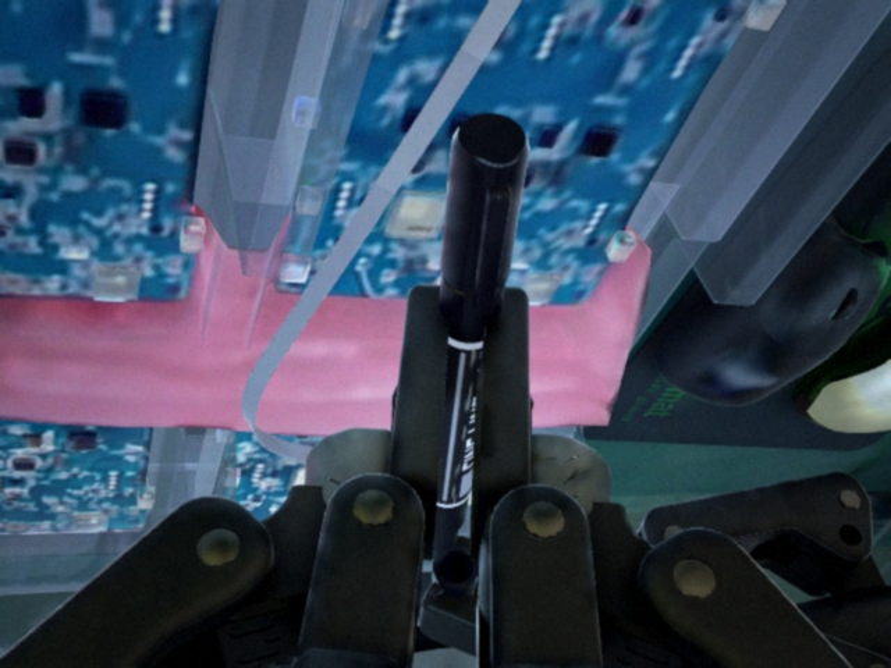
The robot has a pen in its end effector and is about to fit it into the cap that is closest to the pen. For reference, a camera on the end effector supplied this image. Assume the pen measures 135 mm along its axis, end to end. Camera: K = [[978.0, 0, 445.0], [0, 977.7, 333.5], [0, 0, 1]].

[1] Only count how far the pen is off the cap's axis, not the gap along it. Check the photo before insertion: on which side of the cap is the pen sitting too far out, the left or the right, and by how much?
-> The left, 4.5 mm
